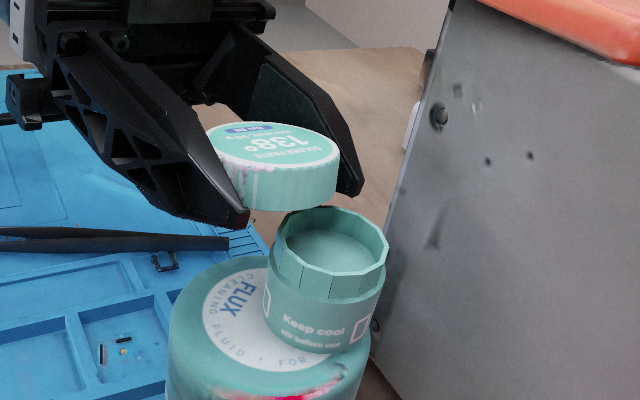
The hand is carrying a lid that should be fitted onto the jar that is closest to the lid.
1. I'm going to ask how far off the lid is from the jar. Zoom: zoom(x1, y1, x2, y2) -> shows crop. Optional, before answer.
zoom(100, 30, 470, 400)
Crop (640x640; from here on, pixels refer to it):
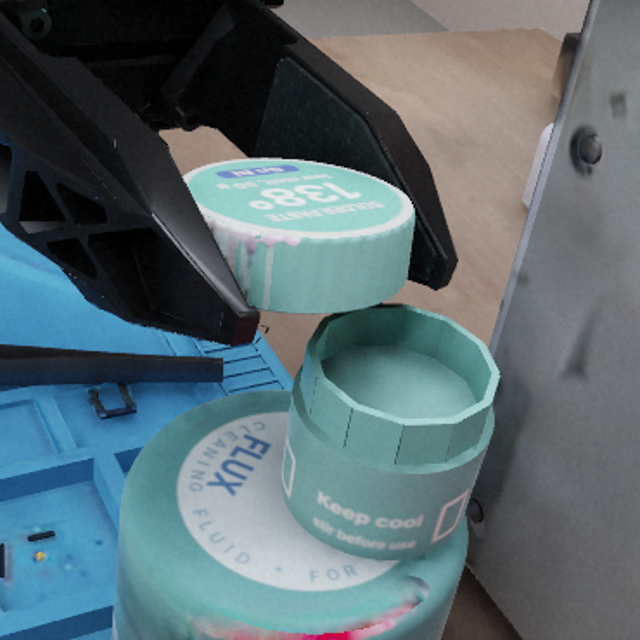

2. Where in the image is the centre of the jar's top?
(404, 359)

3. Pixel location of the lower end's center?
(289, 265)

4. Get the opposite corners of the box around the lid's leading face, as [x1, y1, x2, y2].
[169, 223, 405, 315]

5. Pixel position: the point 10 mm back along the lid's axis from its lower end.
(294, 206)

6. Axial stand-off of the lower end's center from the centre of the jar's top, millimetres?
11.9 mm

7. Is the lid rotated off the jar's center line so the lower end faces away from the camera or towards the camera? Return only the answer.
towards

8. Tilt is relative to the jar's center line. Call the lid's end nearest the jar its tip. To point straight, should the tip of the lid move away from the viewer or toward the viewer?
away

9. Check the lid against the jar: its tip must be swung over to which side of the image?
Left

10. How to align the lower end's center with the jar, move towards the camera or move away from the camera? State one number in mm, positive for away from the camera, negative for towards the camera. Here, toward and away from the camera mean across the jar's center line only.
-3.0

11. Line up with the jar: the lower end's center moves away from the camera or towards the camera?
towards

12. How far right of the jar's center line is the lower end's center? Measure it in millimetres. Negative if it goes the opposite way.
-21.3

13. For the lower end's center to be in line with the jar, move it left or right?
right
